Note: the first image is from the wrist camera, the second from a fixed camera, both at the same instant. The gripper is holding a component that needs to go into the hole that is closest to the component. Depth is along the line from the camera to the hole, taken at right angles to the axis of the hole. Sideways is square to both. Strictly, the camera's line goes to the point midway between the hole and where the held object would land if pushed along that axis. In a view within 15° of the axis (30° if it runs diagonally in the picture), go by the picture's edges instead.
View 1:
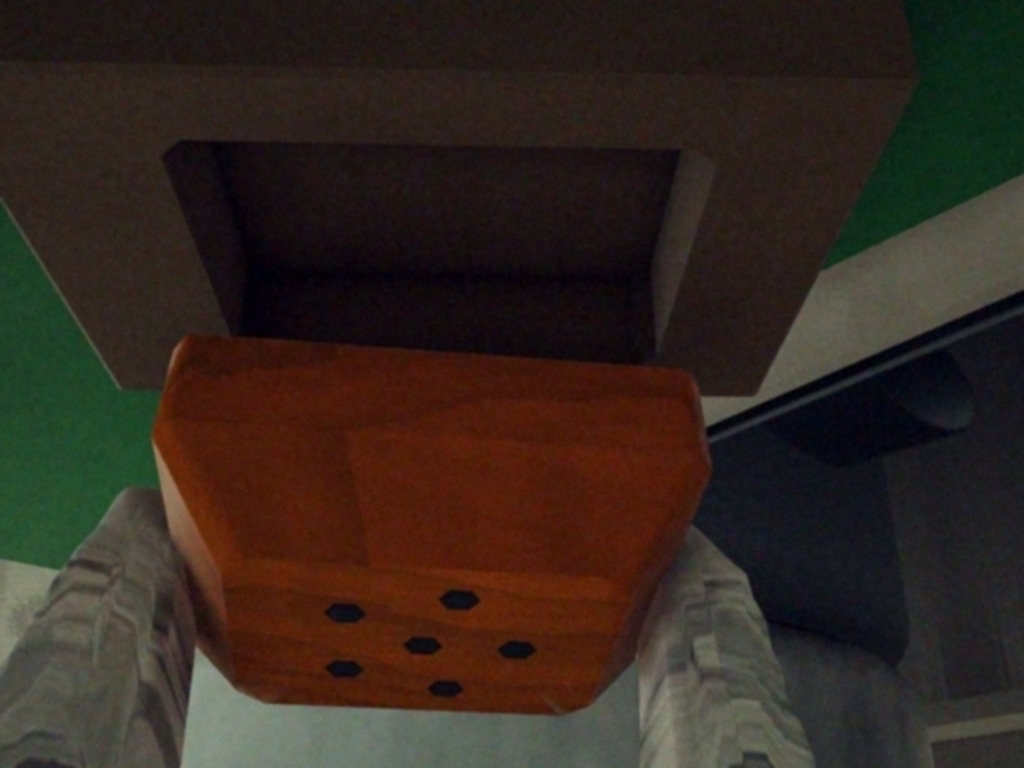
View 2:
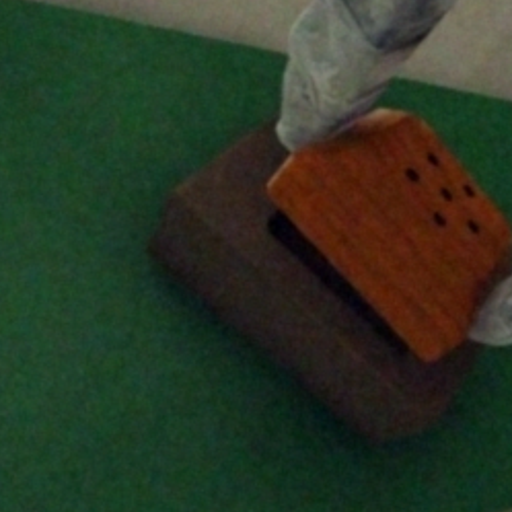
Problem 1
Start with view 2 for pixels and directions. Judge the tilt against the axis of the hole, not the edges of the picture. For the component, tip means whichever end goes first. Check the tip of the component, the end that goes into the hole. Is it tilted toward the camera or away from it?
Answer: Toward the camera

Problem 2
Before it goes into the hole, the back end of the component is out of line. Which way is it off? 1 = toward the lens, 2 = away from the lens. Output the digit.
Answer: 2

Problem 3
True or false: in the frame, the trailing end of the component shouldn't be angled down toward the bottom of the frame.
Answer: False

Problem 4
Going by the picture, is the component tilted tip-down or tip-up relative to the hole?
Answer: tip-down

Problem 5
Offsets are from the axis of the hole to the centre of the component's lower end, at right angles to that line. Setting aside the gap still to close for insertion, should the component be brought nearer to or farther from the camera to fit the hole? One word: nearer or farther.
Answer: farther

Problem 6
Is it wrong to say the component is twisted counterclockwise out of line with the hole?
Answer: Yes
